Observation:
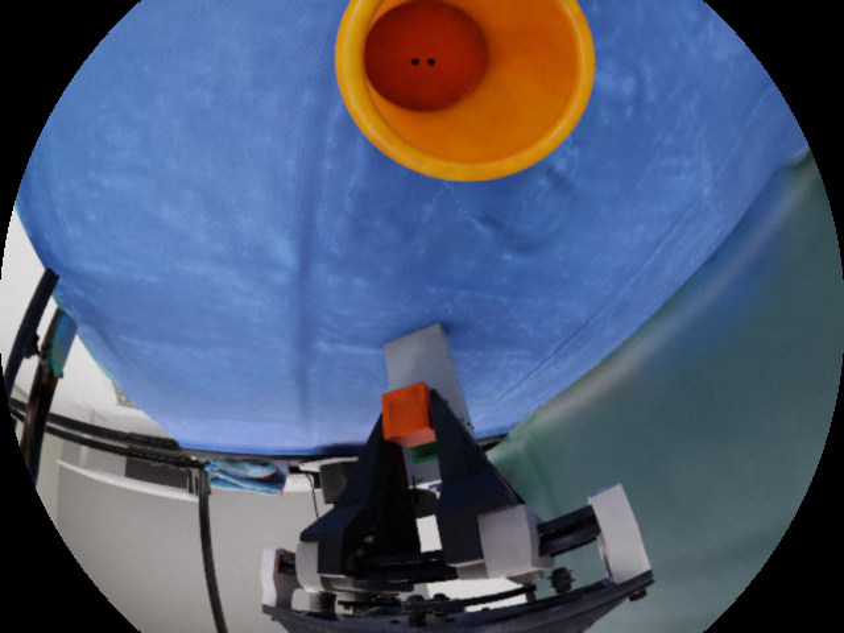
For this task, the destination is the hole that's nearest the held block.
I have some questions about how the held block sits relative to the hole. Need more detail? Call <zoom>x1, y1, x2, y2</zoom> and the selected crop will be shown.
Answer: <zoom>370, 360, 510, 500</zoom>
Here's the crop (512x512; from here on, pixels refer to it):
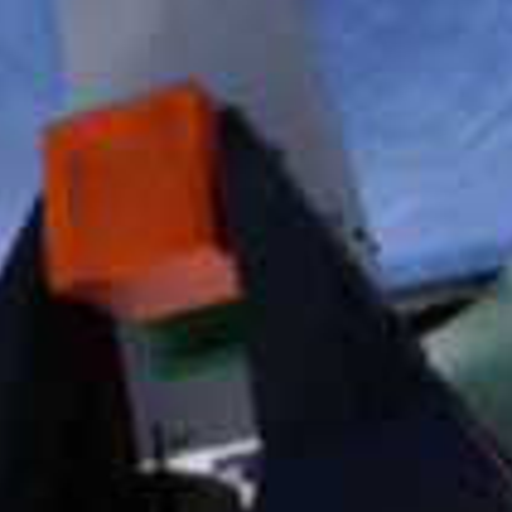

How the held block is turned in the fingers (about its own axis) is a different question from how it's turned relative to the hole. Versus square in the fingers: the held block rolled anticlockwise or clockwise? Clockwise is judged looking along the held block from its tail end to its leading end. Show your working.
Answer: Across its leading end, its midline runs from (188, 155) to (208, 305)
Square in the fingers, that would run from (183, 157) to (214, 303)
So it's rolled about 5° clockwise
=> Clockwise

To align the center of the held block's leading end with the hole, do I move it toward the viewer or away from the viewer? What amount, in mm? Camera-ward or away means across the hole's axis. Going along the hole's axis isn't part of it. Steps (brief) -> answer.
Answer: Leading end at (198, 228), hole at (224, 276)
Gap along the axis ≈ 27.5 mm
Pushed straight in, it lands at (253, 257)
Its miss has a component of 18.1 px toward the viewer
Scale that way ≈ 5.25 px/mm
Offset = 18.1 / 5.25 = 3.4 mm
=> Away, 3.4 mm

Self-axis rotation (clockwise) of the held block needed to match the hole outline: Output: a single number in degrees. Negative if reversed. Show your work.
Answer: Across its leading end, its midline runs from (188, 155) to (208, 305)
Matched to the hole, that would run from (185, 156) to (211, 304)
So it's rolled about 3° clockwise
=> -3
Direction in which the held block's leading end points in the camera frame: [0.44, 0.54, 0.72]
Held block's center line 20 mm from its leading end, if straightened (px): (146, 201)
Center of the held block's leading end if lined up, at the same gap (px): (164, 250)
